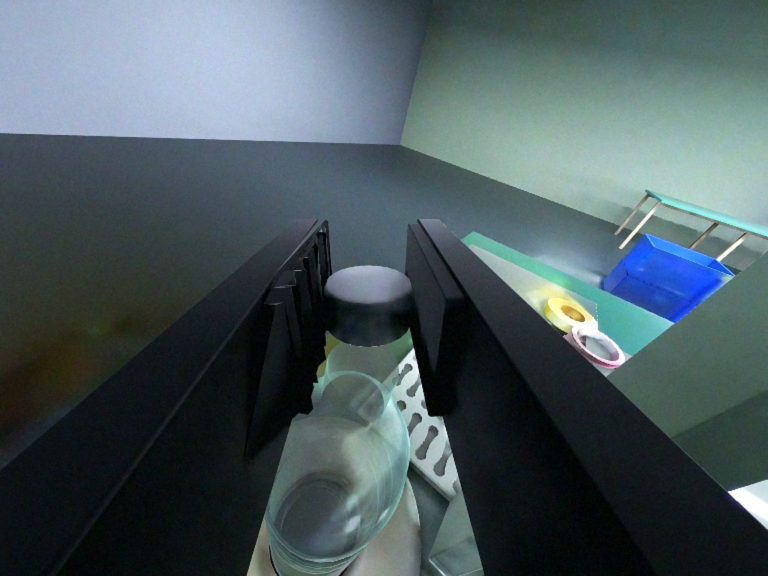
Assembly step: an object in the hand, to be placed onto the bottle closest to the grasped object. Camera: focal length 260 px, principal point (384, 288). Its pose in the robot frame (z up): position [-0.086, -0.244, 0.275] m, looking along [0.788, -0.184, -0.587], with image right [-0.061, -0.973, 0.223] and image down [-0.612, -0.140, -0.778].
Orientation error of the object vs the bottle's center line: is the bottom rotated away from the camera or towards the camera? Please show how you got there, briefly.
Bottom at (368, 322)
10 mm back along its center line: (368, 293)
If it were straight, that would be at (375, 297)
The difference has a component of 3.2 px away from the camera
At about 2.19 px/mm, that's 3.2 / 2.19 = 1.5 mm
Its back end leans asin(1.5 / 10) = 9° that way, so its bottom points towards the camera
Final answer: Towards

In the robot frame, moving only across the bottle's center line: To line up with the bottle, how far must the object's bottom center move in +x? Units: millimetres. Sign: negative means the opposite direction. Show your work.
Move right ≈ 2.0 mm, along [-0.22, -0.98, 0.00]
Move away from the camera ≈ -8.5 mm, along [0.98, -0.22, 0.00]
x: 2.0 × -0.22 + -8.5 × 0.98 = -8.8 mm
Final answer: -8.8

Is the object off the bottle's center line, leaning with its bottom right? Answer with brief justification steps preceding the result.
Bottom at (368, 322)
10 mm back along its center line: (368, 293)
If it were straight, that would be at (375, 297)
The difference has a component of 7.8 px left
At about 3.53 px/mm, that's 7.8 / 3.53 = 2.2 mm
Its back end leans asin(2.2 / 10) = 13° that way, so its bottom points right
Final answer: Yes

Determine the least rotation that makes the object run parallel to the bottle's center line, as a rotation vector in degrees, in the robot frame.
[11, -11, 0]

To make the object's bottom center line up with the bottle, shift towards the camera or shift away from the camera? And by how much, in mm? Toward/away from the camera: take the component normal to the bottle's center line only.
Towards, 8.5 mm

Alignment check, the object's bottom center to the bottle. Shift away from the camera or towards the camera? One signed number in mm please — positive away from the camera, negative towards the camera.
-8.5

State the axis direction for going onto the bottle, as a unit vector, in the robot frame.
[0.00, 0.00, -1.00]

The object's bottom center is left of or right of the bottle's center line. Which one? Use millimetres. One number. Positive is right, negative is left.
-2.0
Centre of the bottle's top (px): (363, 366)
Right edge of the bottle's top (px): (399, 376)
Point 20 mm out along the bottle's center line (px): (377, 318)
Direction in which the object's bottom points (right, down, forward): [-0.02, 0.89, 0.45]
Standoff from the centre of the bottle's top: 9.6 mm
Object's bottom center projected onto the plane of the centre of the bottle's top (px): (363, 343)
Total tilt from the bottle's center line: 15 degrees
